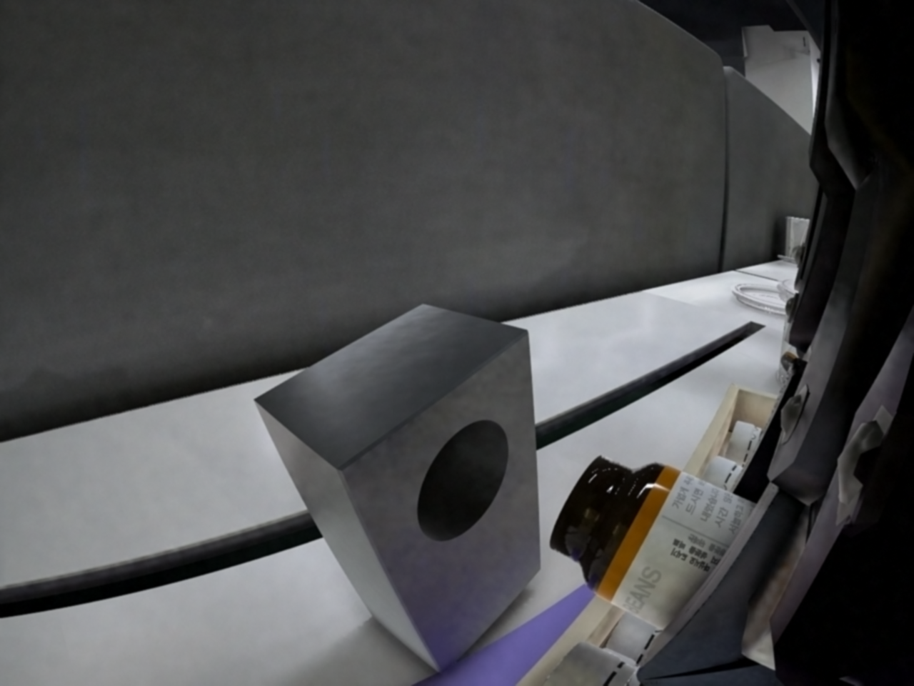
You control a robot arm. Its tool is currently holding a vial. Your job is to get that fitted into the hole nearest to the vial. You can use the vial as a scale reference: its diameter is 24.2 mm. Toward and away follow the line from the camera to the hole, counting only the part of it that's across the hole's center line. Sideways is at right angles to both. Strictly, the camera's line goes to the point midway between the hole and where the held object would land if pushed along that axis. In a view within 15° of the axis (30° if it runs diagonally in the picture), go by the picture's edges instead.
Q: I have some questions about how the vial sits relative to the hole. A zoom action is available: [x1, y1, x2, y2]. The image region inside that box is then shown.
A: [380, 270, 780, 670]
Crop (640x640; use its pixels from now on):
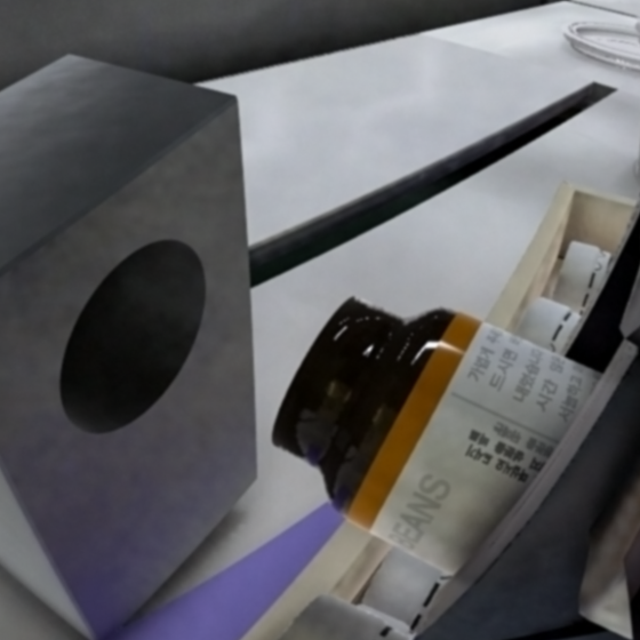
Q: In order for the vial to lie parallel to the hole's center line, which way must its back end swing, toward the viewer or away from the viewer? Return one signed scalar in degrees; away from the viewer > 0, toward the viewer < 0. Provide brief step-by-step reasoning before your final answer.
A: Leading end at [318, 372]
20 mm back along its center line: [484, 455]
If it were straight, that would be at [489, 444]
The difference has a component of 1.1 px away from the viewer
At about 0.57 px/mm, that's 1.1 / 0.57 = 1.9 mm
Its back end leans asin(1.9 / 20) = 5° that way, so its leading end points toward the viewer
=> -5
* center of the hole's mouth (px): [139, 340]
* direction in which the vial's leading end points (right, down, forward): [-0.75, -0.32, 0.58]
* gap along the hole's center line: 23.4 mm
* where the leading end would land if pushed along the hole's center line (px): [153, 295]
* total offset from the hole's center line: 6.2 mm
